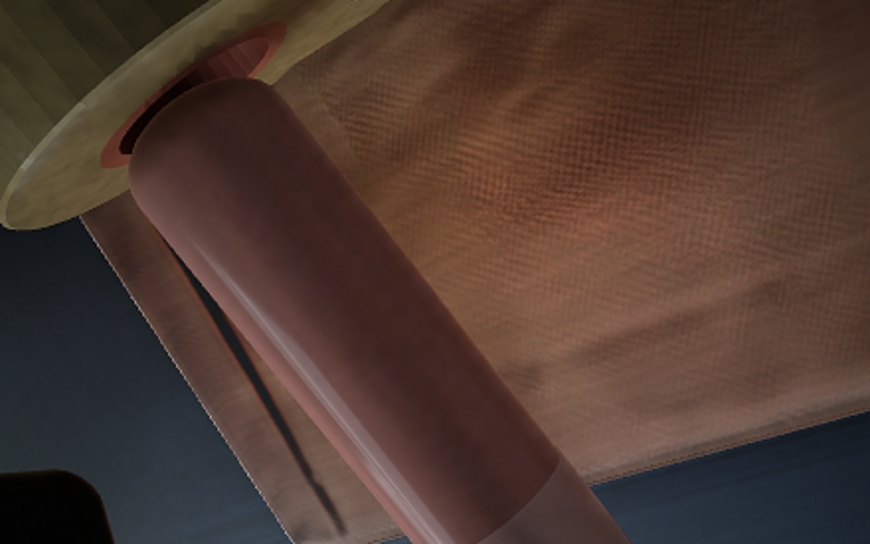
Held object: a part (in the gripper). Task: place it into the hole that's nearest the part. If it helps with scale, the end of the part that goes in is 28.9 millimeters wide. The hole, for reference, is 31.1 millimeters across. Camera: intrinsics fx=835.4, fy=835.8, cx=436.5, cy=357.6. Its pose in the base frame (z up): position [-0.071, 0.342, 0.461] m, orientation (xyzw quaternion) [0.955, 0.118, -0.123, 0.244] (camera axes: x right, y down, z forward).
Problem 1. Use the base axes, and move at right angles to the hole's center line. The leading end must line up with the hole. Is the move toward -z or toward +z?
-z
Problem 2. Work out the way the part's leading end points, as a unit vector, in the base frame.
[-0.78, 0.62, -0.07]
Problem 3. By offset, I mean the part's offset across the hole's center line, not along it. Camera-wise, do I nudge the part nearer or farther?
farther
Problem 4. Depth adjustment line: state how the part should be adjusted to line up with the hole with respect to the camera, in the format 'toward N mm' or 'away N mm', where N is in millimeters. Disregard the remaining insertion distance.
away 7.6 mm
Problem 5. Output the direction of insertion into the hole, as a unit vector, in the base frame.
[-0.75, 0.66, 0.00]
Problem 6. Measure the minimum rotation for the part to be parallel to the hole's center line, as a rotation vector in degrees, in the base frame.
[3, 3, -3]
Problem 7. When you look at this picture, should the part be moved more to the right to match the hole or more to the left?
right
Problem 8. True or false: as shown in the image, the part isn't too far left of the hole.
False
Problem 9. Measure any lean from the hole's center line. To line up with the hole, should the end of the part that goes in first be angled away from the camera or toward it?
toward
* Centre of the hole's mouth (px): [195, 97]
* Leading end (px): [177, 108]
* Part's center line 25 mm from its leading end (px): [277, 233]
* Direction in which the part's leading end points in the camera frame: [-0.61, -0.78, -0.11]
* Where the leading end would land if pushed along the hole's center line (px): [172, 102]
